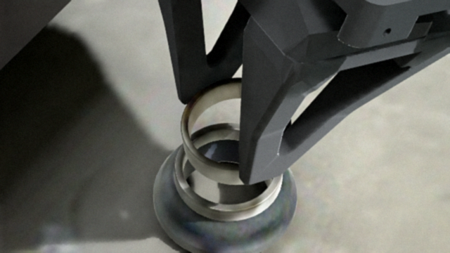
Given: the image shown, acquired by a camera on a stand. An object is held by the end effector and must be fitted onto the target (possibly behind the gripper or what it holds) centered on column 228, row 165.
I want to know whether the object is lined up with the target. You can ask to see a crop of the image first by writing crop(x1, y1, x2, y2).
crop(90, 33, 310, 253)
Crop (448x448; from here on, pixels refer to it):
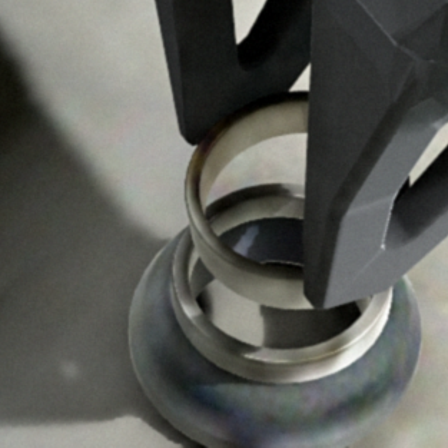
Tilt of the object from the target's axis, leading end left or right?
right
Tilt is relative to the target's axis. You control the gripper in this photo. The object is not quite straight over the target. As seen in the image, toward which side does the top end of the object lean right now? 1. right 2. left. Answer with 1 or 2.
2
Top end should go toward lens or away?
away
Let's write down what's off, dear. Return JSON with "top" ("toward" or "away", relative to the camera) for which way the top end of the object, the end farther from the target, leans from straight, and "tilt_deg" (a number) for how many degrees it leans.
{"top": "toward", "tilt_deg": 5}
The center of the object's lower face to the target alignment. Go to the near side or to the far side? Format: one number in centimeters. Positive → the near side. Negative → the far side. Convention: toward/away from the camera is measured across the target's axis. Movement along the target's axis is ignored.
0.14
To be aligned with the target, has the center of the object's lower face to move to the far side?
no
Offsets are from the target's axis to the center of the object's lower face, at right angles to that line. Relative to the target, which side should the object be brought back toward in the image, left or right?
Left
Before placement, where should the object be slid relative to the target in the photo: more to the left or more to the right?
It should be slid more to the left.
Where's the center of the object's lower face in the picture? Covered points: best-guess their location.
(300,213)
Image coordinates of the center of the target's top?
(282,270)
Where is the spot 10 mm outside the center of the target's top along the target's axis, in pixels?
(284,232)
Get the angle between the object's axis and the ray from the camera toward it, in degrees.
32
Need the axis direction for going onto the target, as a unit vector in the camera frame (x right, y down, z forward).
[-0.02, 0.60, 0.80]
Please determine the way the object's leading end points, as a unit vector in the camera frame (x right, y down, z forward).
[0.07, 0.54, 0.84]
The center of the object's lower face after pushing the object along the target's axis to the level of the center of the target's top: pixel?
(298,263)
